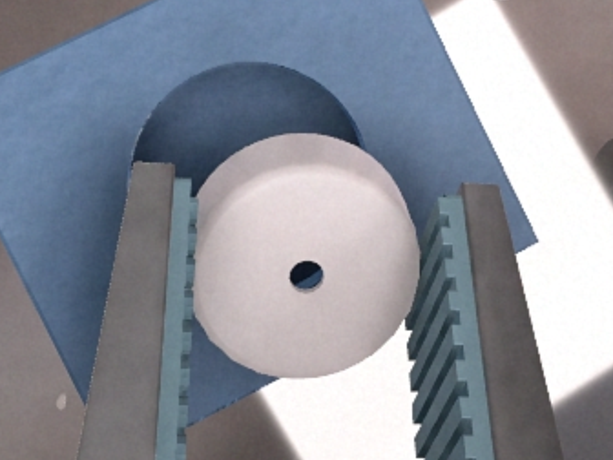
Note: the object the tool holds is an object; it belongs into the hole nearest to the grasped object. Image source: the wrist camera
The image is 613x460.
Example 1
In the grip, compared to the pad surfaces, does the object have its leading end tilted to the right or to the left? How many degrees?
0°
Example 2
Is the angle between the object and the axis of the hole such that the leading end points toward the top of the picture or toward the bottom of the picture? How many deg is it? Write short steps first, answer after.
Leading end at (298, 241)
10 mm back along its center line: (305, 271)
If it were straight, that would be at (304, 252)
The difference has a component of 19.8 px toward the bottom of the picture
At about 7.96 px/mm, that's 19.8 / 7.96 = 2.5 mm
Its rear end leans asin(2.5 / 10) = 14° that way, so its leading end points toward the top of the picture
Final answer: 14° up
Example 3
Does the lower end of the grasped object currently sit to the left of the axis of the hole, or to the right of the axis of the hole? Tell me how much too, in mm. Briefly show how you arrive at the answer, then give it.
Leading end at (298, 241), hole at (250, 182)
Gap along the axis ≈ 11.5 mm
Pushed straight in, it lands at (292, 230)
Its miss has a component of 42.6 px to the right
Scale that way ≈ 6.96 px/mm
Offset = 42.6 / 6.96 = 6.1 mm
Final answer: 6.1 mm right
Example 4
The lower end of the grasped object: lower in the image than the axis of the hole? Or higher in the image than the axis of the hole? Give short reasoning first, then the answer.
Leading end at (298, 241), hole at (250, 182)
Gap along the axis ≈ 11.5 mm
Pushed straight in, it lands at (292, 230)
Its miss has a component of 47.7 px toward the bottom of the picture
Scale that way ≈ 6.96 px/mm
Offset = 47.7 / 6.96 = 6.9 mm
Final answer: Lower
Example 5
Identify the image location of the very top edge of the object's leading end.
(301, 133)
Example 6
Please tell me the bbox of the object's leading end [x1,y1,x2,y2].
[185, 134, 409, 344]
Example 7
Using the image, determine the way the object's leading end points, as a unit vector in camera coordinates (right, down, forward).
[-0.14, -0.23, 0.96]
